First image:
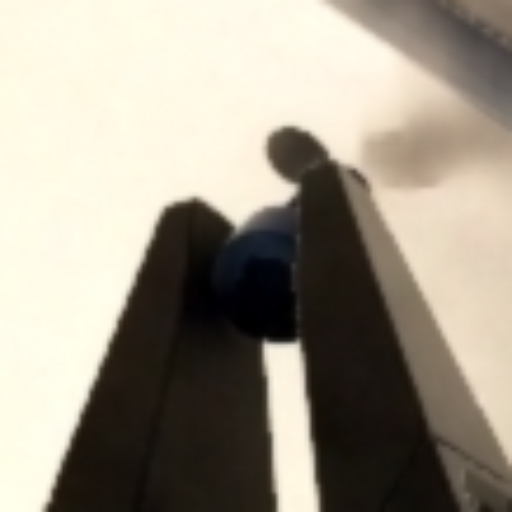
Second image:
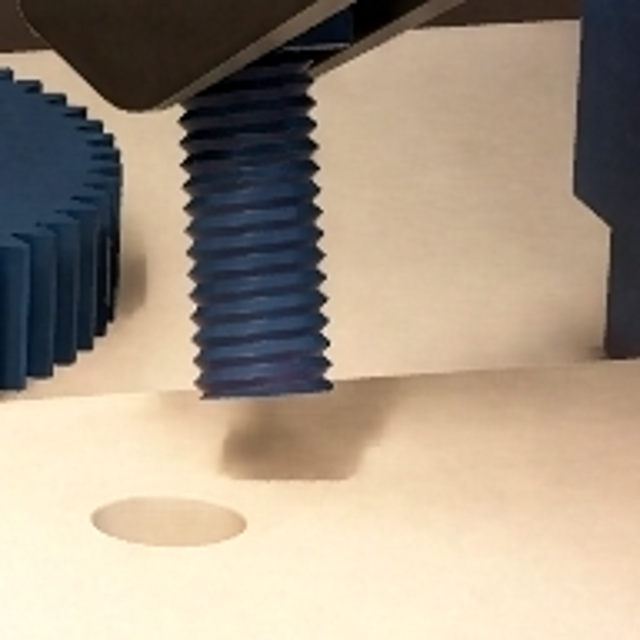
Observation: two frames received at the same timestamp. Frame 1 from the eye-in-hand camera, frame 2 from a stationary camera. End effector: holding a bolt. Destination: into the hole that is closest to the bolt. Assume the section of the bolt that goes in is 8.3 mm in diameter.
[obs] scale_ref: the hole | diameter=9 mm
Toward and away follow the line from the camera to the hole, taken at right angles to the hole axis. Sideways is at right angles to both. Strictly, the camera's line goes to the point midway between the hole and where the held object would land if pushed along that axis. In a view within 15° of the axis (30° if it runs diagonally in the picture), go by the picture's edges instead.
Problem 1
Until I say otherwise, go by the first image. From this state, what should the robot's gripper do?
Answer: Tilt the bolt's rear end 18° away from the camera, pivoting on its leading end. Shift the bolt 7 mm left and 5 mm away from the camera. Then guide it straight in.
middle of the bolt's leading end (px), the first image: x=338, y=193
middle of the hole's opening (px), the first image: x=297, y=157
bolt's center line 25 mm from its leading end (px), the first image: x=278, y=276
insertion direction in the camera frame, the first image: [0.42, -0.46, 0.78]
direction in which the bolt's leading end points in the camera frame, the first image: [0.28, -0.21, 0.94]
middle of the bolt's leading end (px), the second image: x=263, y=394
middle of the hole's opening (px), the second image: x=168, y=518
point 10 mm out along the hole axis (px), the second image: x=175, y=357
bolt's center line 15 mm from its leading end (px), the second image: x=248, y=140
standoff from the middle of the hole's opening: 6 mm
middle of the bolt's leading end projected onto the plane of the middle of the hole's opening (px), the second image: x=260, y=486
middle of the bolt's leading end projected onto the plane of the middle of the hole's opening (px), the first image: x=357, y=167
